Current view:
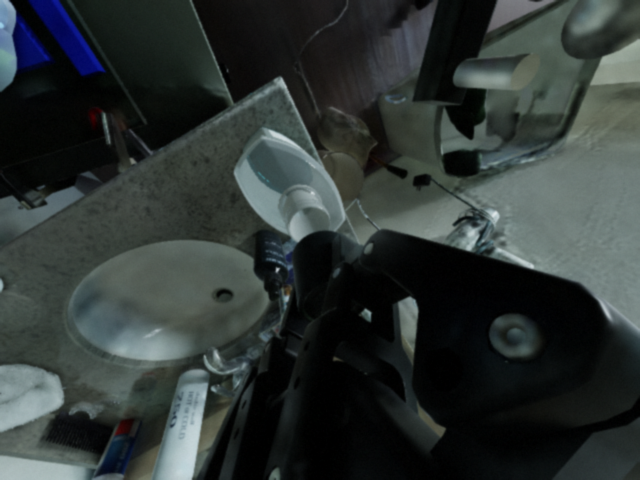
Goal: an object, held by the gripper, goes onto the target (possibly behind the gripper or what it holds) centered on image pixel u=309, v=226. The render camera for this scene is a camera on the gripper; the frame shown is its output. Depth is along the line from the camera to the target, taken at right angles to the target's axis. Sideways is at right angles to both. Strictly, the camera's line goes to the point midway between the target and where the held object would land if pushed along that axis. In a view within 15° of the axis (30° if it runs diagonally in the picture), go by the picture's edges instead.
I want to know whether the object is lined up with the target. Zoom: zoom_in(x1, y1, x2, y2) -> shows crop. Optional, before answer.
zoom_in(260, 200, 380, 320)
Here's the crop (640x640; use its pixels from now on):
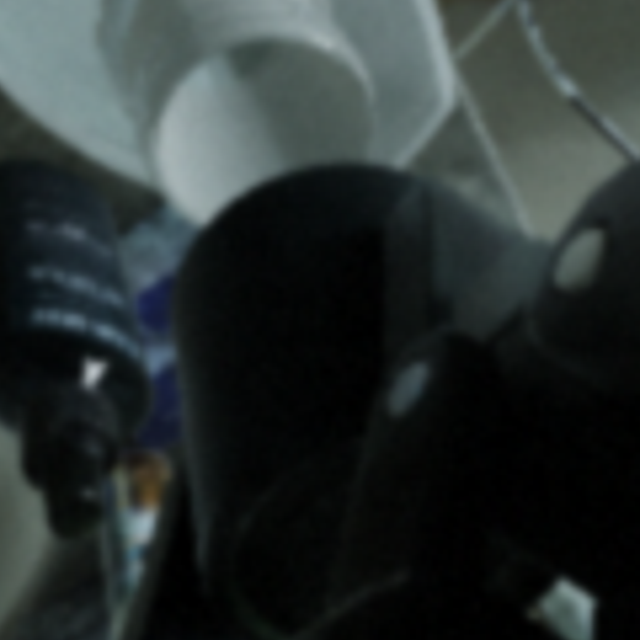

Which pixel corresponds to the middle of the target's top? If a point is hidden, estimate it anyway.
[265, 141]

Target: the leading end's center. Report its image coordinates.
[330, 297]

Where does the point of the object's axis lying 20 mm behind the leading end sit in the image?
[361, 407]

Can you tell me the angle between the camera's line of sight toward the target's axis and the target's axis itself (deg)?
29°

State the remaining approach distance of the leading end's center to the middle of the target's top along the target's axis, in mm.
31.3 mm

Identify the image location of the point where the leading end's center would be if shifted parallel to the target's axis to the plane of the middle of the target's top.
[275, 182]

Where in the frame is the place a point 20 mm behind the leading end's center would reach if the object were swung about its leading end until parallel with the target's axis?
[376, 393]

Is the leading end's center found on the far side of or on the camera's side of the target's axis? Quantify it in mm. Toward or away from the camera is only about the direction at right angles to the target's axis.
Far side, 7.1 mm

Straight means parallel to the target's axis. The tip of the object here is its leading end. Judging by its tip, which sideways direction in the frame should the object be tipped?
Left

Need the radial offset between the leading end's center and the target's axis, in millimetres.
7.3 mm
